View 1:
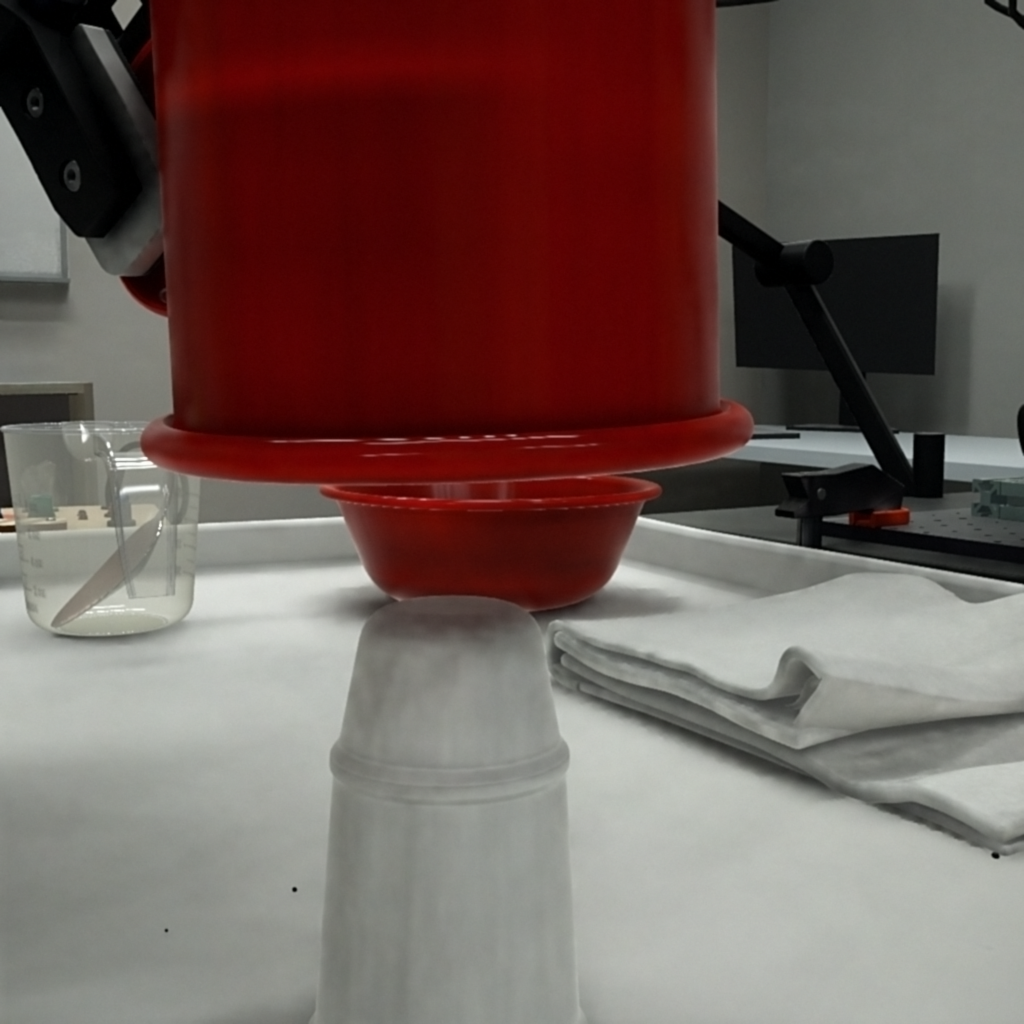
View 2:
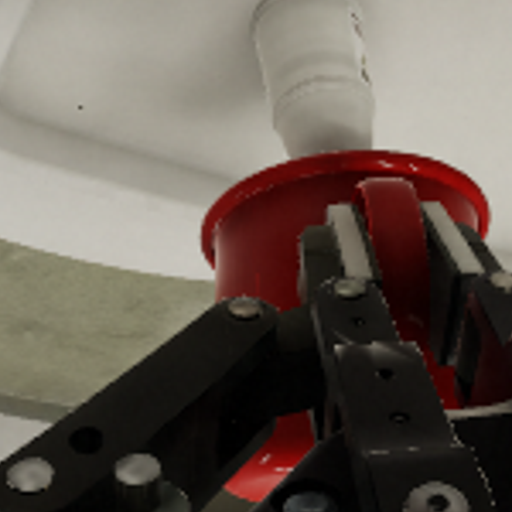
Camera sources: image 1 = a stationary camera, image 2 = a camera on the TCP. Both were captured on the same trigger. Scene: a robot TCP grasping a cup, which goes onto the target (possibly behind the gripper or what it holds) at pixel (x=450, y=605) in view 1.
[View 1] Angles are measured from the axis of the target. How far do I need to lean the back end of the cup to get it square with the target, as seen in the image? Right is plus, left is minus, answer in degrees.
2°

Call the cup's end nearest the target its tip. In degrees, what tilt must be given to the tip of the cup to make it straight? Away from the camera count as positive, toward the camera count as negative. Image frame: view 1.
-3°

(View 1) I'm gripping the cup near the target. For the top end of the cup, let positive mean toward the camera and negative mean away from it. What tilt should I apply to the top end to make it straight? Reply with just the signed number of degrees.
-3

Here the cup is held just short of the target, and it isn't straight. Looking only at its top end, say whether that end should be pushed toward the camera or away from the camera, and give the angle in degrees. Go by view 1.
Away from the camera, 3°
